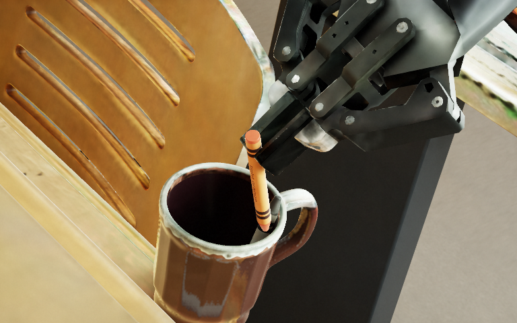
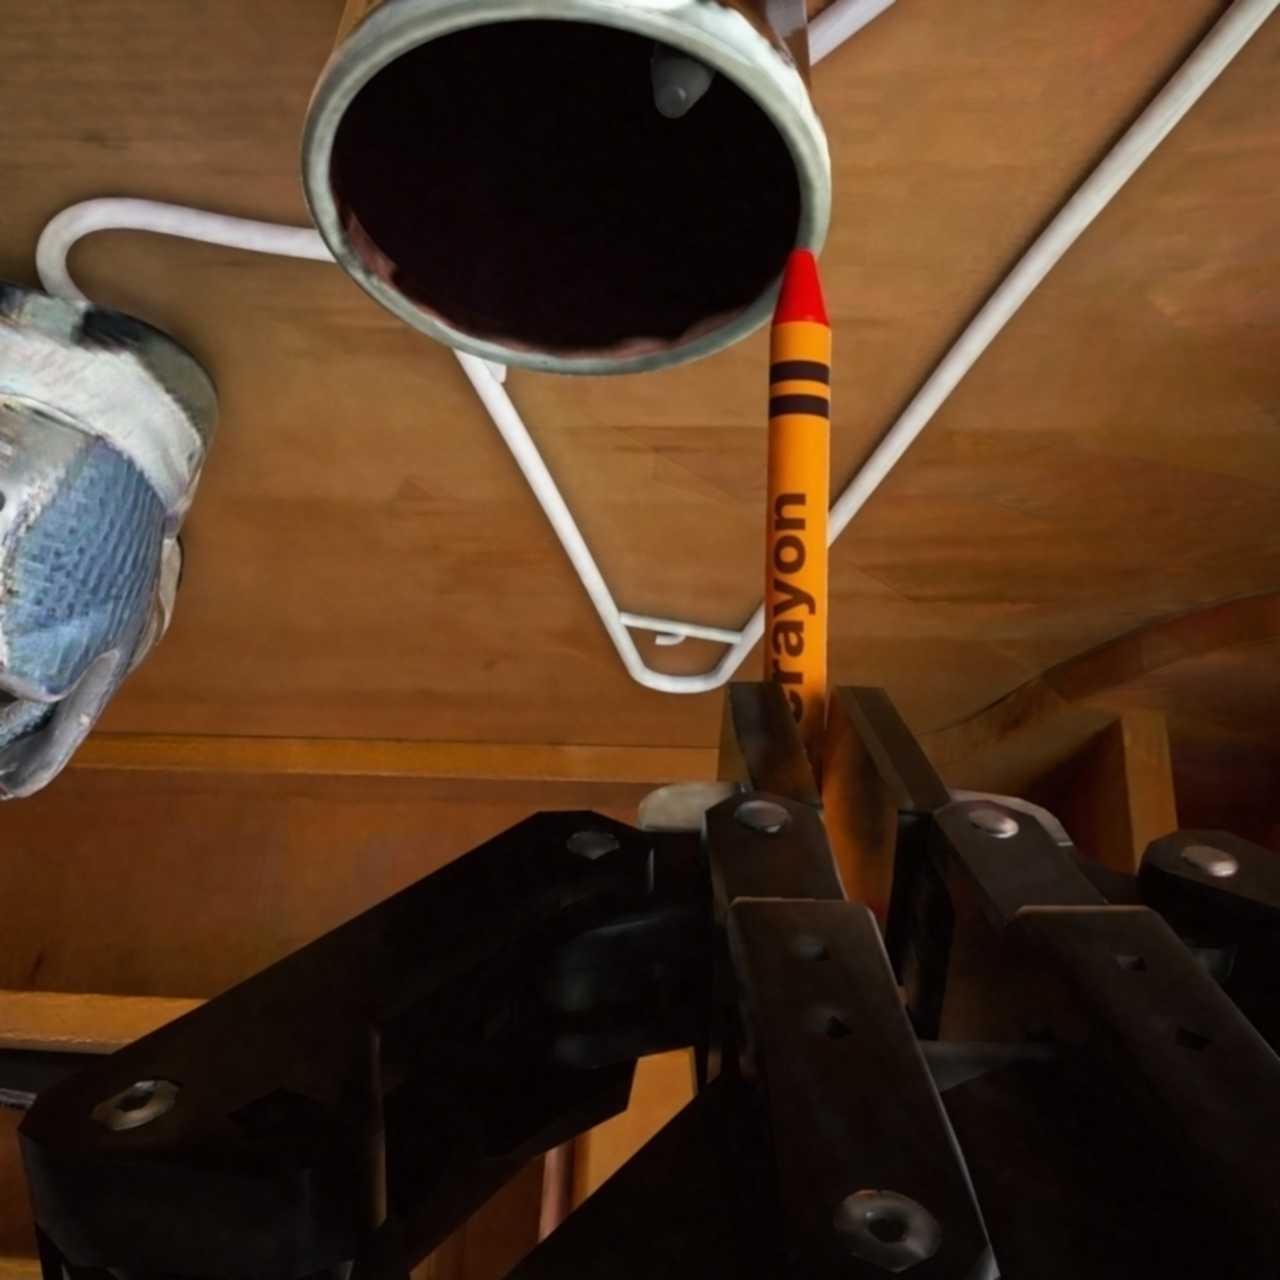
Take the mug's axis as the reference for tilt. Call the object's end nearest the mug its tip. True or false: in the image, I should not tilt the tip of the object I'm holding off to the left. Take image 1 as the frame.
False
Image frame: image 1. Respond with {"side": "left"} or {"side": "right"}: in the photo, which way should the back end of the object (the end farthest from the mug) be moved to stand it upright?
{"side": "right"}
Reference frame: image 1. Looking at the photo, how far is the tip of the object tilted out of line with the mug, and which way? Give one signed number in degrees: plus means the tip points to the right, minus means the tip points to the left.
12.1°
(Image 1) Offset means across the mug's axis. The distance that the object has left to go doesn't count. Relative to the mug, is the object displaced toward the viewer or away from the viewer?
Toward the viewer
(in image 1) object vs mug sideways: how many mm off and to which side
26.5 mm, right
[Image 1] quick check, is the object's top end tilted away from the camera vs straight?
no
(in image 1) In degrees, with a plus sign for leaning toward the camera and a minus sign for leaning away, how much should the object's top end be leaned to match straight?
-15.2°
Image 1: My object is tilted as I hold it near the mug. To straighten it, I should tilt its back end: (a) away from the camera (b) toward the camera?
a
